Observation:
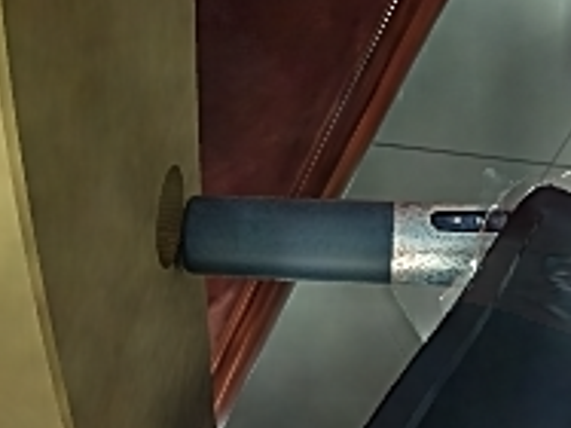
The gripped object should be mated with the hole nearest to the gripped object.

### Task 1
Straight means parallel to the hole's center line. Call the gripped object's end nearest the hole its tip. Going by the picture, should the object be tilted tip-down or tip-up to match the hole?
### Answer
tip-up
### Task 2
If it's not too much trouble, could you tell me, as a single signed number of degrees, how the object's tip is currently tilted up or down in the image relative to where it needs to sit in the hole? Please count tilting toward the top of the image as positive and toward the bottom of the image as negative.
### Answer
-3°
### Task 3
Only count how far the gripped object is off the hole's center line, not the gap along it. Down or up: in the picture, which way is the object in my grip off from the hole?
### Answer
down
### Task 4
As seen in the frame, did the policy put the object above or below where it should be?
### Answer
Below
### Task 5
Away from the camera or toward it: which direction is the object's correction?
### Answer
Toward the camera.
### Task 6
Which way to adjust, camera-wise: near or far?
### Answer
Near.
